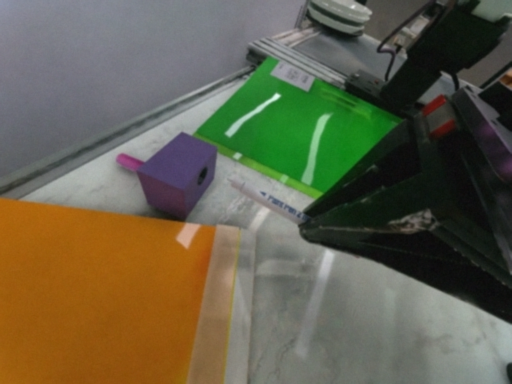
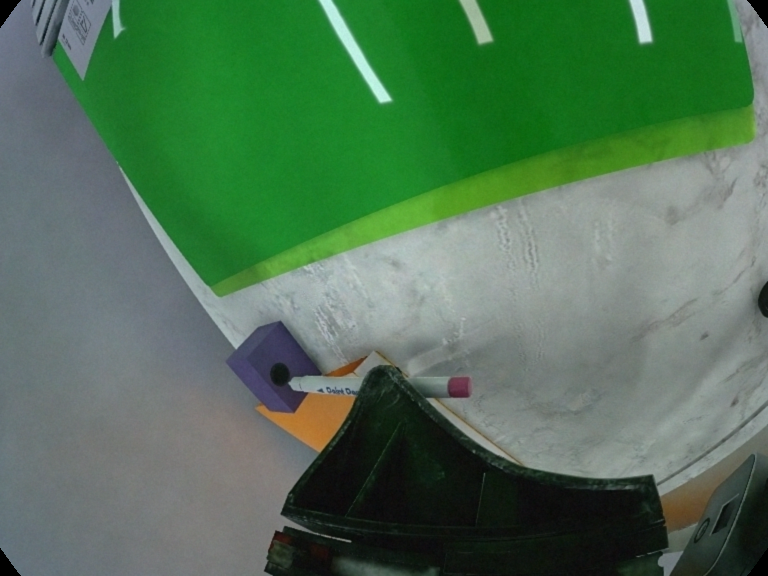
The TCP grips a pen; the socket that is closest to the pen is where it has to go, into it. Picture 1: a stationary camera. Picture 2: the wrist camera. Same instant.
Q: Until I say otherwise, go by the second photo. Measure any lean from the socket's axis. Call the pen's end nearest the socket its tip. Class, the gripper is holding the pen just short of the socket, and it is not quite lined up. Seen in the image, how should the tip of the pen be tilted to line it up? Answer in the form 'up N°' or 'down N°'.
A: down 4°
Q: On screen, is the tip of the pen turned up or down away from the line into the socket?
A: up
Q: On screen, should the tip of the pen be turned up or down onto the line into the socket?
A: down
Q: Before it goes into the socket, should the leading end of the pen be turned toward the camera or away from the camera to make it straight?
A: away
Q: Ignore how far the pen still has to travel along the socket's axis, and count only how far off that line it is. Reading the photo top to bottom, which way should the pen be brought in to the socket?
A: Toward the top
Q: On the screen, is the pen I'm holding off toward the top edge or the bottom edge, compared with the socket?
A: bottom
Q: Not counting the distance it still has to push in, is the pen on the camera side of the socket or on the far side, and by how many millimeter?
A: On the camera side, 7 mm.
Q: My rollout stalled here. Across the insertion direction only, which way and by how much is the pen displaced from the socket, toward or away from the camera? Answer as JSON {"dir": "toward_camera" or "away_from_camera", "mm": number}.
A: {"dir": "toward_camera", "mm": 7}
